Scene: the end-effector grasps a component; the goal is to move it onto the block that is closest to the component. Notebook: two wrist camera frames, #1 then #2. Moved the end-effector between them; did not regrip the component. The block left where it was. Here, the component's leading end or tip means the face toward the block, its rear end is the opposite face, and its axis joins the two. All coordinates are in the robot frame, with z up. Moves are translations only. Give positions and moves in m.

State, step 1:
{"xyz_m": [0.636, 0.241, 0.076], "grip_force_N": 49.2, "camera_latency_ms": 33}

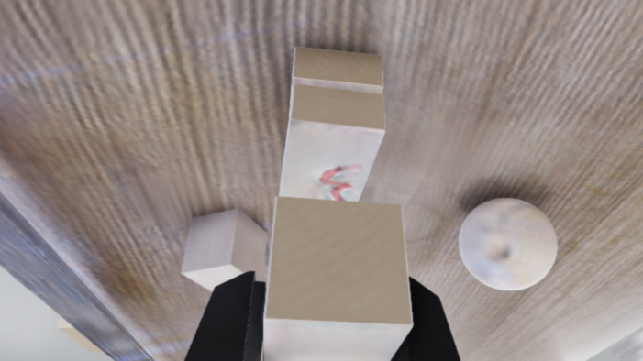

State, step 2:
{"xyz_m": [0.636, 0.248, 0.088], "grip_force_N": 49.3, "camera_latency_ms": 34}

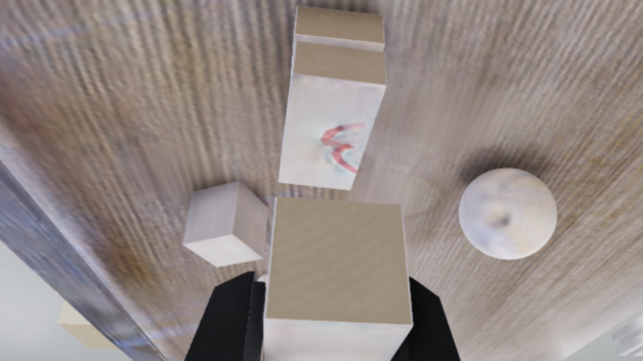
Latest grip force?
49.3 N

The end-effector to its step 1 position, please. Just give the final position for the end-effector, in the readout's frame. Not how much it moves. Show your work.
Now at [0.636, 0.248, 0.088]
Move by [0.000, -0.007, -0.012]
x: 0.636 + 0.000 = 0.636
y: 0.248 - 0.007 = 0.241
z: 0.088 - 0.012 = 0.076
Answer: [0.636, 0.241, 0.076]

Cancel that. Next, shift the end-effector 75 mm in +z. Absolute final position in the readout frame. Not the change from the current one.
[0.636, 0.248, 0.163]
